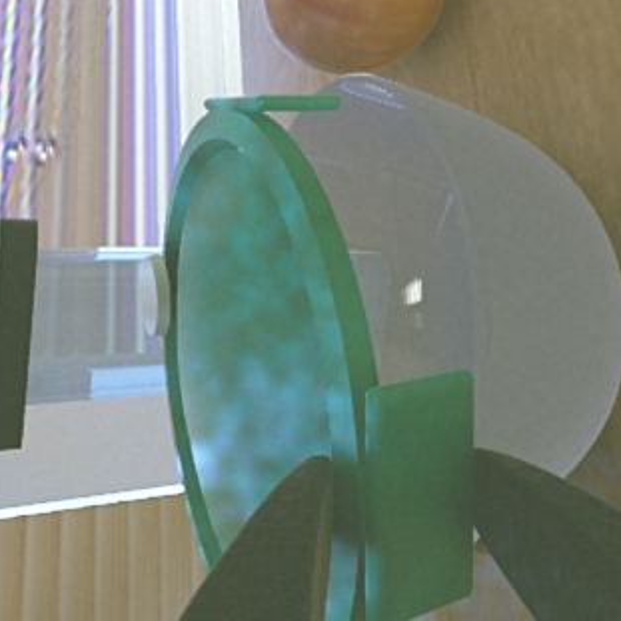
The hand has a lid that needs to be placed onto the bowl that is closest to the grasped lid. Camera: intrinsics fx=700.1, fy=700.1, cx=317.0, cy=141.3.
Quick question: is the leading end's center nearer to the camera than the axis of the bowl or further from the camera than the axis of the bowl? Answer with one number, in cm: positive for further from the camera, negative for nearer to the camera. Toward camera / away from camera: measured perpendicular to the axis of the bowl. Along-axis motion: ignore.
-0.05
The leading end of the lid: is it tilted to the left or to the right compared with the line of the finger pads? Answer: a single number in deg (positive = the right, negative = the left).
66
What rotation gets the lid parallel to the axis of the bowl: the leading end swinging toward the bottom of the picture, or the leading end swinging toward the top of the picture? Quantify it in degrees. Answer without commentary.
down, 6°
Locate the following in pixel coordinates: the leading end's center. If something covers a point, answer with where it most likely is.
[307, 359]
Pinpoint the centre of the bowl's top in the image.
[333, 308]
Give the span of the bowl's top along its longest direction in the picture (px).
511 px
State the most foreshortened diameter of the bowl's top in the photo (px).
224 px
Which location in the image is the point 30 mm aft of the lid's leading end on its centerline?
[204, 378]
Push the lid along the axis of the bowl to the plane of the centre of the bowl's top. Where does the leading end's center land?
[336, 357]
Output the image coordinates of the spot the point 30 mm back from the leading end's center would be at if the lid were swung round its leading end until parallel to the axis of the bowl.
[203, 366]
